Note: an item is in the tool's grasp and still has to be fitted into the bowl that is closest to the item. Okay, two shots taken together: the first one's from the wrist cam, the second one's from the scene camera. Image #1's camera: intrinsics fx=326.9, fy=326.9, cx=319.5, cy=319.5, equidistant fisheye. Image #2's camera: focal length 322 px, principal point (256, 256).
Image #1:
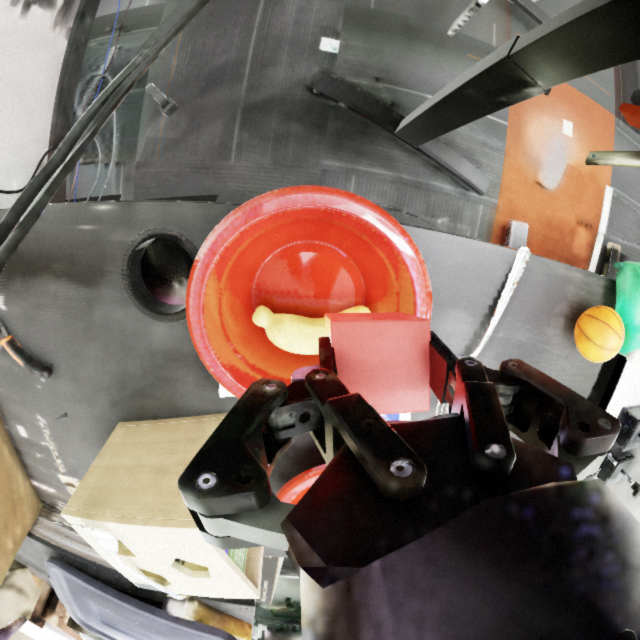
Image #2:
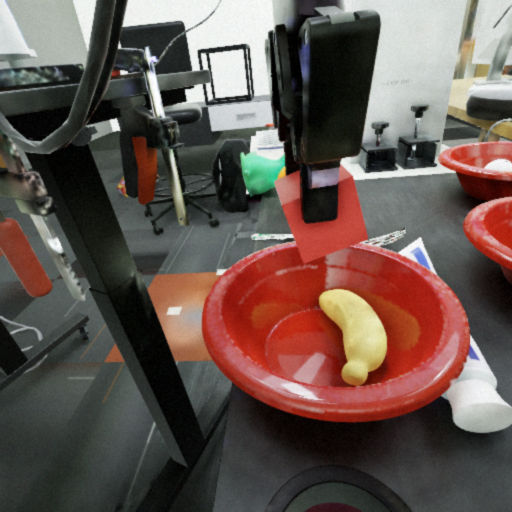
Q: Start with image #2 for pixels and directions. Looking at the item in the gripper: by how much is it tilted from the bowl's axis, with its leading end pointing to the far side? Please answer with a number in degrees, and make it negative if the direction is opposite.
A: 4
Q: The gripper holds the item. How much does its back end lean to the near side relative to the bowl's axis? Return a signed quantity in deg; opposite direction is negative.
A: 4
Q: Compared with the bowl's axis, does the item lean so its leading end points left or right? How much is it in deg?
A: Right, 14 degrees
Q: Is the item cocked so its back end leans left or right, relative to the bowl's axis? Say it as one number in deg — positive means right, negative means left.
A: -14
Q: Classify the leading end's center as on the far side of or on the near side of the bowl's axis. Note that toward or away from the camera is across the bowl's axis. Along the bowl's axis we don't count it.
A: Far side
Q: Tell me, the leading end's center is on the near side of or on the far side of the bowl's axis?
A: Far side
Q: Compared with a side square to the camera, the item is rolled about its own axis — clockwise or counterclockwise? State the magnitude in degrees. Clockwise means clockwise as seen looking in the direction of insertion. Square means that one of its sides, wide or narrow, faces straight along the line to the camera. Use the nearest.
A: Counterclockwise, 6 degrees
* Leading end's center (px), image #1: (365, 350)
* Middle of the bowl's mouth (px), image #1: (309, 320)
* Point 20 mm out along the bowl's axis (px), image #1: (310, 332)
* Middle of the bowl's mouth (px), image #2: (326, 296)
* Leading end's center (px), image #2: (327, 235)
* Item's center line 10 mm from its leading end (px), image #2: (324, 224)
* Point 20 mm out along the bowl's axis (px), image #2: (326, 272)
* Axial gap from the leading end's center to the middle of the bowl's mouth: 30 mm
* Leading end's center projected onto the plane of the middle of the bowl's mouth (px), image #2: (326, 268)
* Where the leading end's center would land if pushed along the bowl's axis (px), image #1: (358, 331)
